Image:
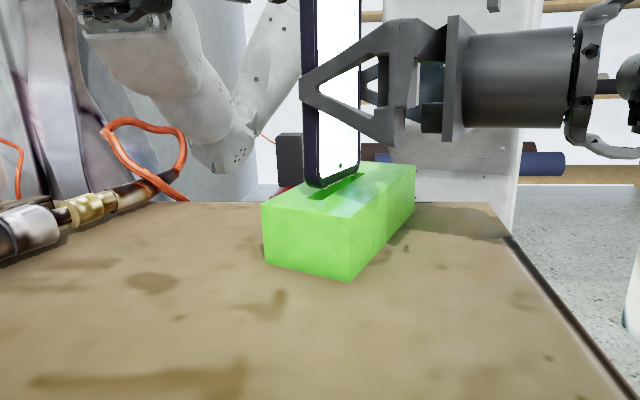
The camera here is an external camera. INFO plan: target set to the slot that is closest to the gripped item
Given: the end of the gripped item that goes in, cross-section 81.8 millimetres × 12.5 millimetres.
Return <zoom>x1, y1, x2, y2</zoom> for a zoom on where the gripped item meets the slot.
<zoom>150, 0, 430, 280</zoom>
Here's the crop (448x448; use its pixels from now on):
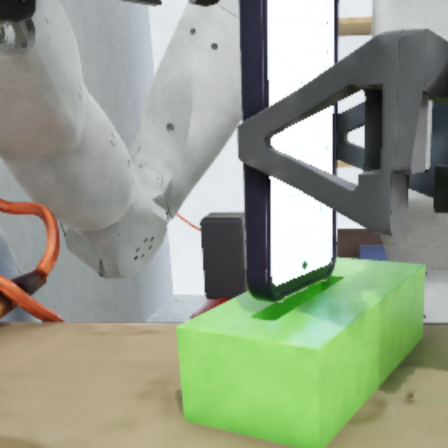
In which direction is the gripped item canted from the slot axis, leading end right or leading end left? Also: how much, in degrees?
1° left
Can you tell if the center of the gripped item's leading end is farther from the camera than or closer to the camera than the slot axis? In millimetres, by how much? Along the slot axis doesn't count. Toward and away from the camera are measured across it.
Unclear from this view: somewhere between 8 mm closer and 5 mm farther. A closer look or another angle would help.
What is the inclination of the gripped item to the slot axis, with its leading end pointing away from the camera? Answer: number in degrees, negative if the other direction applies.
-3
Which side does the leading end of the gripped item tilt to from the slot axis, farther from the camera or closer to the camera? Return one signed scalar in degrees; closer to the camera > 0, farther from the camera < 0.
3
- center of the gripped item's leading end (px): (295, 289)
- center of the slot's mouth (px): (301, 295)
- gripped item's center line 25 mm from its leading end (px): (295, 239)
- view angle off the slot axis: 74°
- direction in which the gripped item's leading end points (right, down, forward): [0.02, 0.97, 0.26]
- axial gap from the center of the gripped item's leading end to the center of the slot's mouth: 3 mm
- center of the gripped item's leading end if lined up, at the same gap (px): (301, 290)
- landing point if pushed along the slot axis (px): (296, 294)
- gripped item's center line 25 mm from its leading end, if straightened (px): (294, 240)
